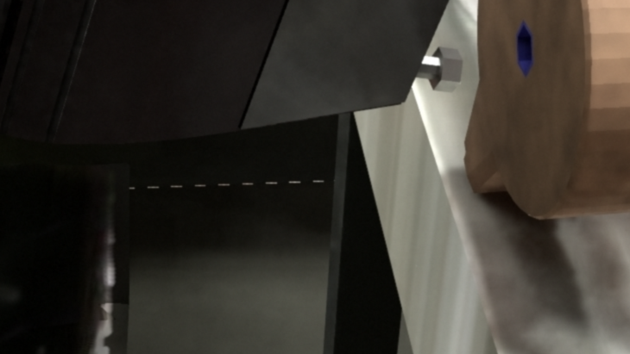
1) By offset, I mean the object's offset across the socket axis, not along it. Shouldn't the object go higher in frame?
Yes

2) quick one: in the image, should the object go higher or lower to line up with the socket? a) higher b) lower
a

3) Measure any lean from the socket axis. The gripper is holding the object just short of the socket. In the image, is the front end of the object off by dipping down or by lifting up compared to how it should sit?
down

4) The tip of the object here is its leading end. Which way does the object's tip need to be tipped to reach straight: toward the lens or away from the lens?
Toward the lens, by 6°.

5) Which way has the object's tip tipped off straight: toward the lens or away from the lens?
Away from the lens, by 6°.

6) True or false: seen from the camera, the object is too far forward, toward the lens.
True

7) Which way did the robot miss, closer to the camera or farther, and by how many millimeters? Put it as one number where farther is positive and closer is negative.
-8.9 mm
